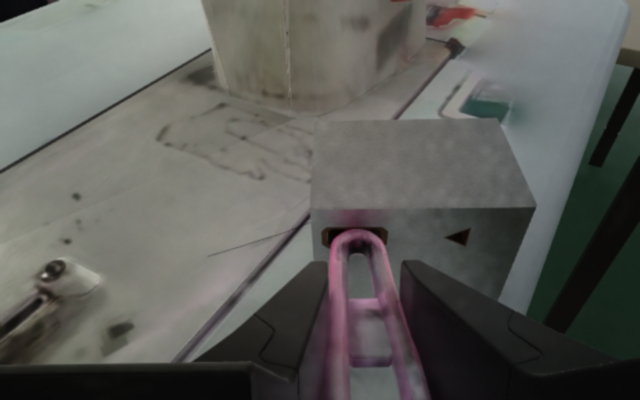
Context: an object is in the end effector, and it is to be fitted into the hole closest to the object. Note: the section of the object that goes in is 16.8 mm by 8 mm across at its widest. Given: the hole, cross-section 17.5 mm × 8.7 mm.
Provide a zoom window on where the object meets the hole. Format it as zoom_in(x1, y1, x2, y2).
zoom_in(210, 90, 520, 400)
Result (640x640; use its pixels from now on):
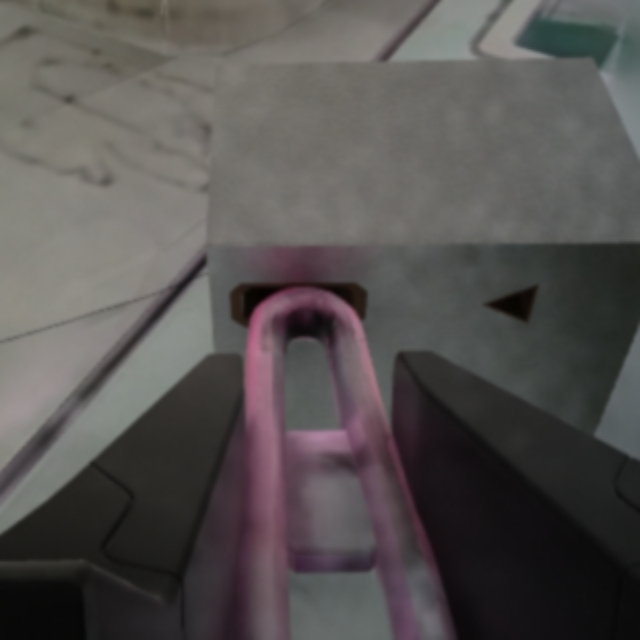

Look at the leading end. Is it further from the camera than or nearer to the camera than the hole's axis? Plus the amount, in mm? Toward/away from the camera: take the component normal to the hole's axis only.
nearer, 1.8 mm

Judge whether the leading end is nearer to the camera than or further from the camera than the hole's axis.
nearer

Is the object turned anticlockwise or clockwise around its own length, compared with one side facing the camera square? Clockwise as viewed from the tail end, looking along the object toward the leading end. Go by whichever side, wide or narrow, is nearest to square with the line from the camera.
clockwise

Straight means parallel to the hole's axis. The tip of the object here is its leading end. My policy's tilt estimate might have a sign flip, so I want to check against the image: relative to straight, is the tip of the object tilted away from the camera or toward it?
The tip is tilted away from the camera.

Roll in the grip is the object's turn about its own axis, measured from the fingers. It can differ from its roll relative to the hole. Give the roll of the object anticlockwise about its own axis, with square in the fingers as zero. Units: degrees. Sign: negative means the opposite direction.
1

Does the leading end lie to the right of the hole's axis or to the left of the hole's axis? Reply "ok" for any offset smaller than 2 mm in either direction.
ok

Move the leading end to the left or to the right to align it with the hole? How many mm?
left, 0.4 mm

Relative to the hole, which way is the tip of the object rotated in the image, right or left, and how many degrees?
Left, 2 degrees
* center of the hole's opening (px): (298, 306)
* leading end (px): (301, 304)
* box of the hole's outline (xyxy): [241, 286, 354, 324]
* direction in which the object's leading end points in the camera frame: [0.01, -0.41, 0.91]
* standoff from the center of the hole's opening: 1.3 mm
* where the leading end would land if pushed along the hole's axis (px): (300, 298)
